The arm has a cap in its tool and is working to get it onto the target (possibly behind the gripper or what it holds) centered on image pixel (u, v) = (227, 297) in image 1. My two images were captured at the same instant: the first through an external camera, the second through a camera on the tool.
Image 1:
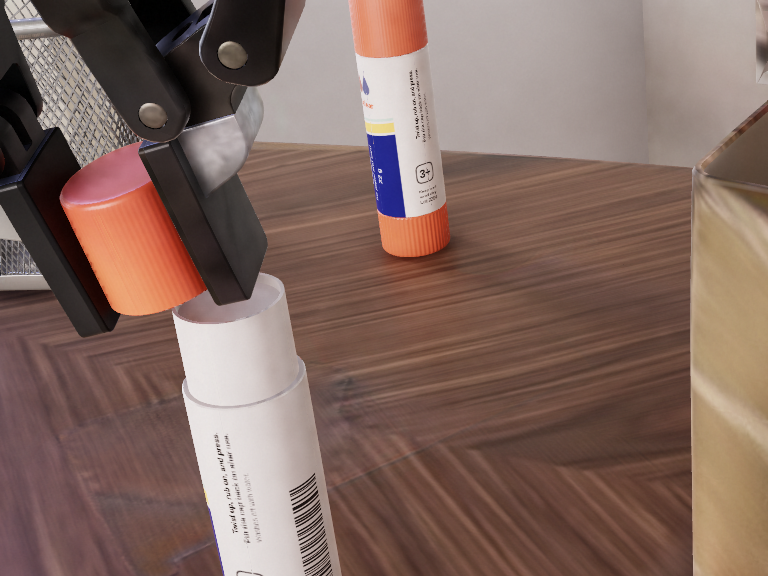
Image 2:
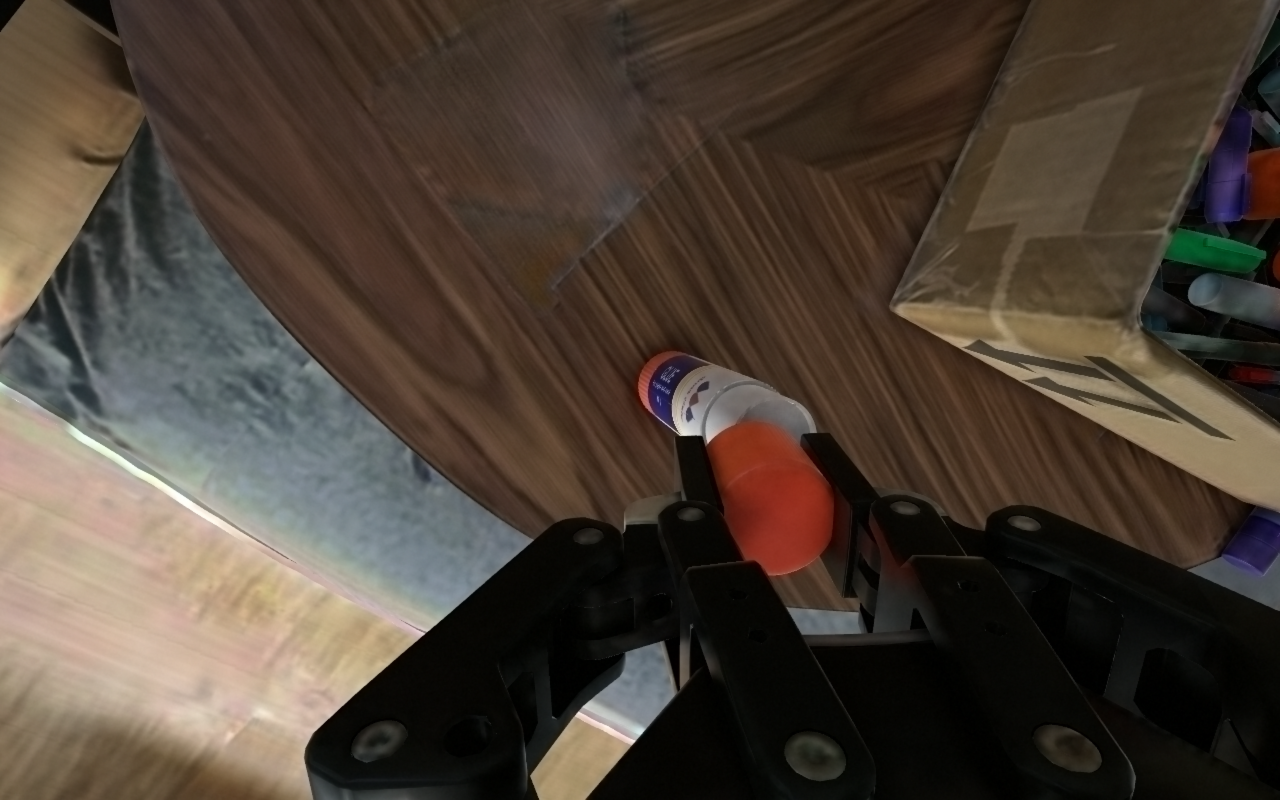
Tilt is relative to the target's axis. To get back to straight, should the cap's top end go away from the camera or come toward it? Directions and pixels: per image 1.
Away
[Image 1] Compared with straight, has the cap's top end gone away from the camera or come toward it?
Toward
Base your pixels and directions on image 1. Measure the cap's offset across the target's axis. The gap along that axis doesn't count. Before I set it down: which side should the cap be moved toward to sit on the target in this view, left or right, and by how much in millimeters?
Right, 11 millimeters
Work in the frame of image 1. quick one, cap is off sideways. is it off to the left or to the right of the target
to the left
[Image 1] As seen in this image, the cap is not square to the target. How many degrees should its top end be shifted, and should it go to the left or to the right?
12 degrees, to the right
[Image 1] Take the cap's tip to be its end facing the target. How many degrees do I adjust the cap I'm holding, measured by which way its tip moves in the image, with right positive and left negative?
-12°
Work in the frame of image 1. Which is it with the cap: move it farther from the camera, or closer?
Move it farther from the camera, 1 mm.
